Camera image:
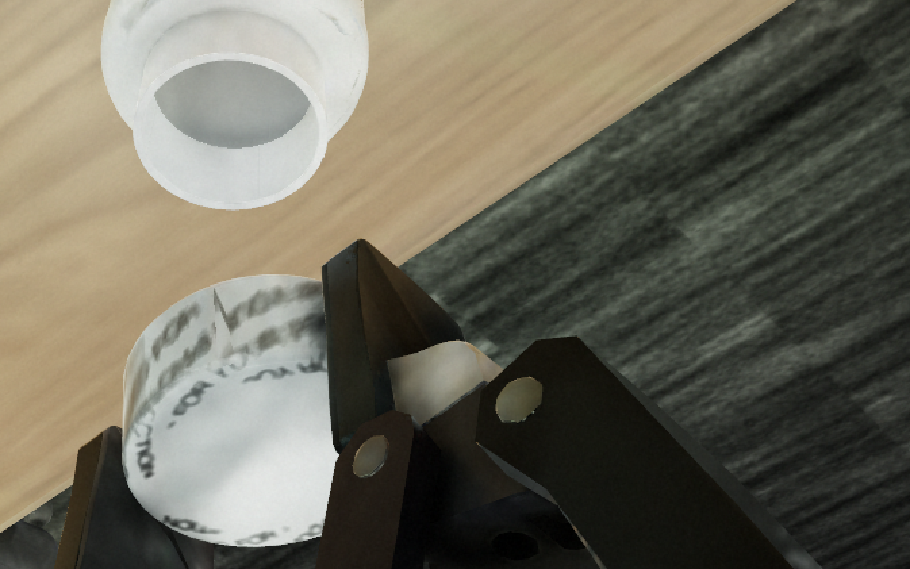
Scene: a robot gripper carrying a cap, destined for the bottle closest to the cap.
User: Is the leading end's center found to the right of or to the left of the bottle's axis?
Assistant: Right
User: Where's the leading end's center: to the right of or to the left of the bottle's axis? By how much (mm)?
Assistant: Right, 5.8 mm
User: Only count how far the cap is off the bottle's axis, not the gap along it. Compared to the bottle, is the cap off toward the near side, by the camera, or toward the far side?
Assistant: Toward the far side, 14.9 mm.
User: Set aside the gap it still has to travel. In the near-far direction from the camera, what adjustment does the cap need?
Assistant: Move it nearer the camera.
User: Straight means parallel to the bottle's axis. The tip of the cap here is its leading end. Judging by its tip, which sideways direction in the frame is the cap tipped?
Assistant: Left
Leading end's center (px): (260, 368)
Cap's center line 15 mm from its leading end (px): (271, 450)
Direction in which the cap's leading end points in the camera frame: [-0.10, -0.59, 0.80]
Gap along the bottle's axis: 36.0 mm
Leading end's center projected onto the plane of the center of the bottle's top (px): (263, 209)
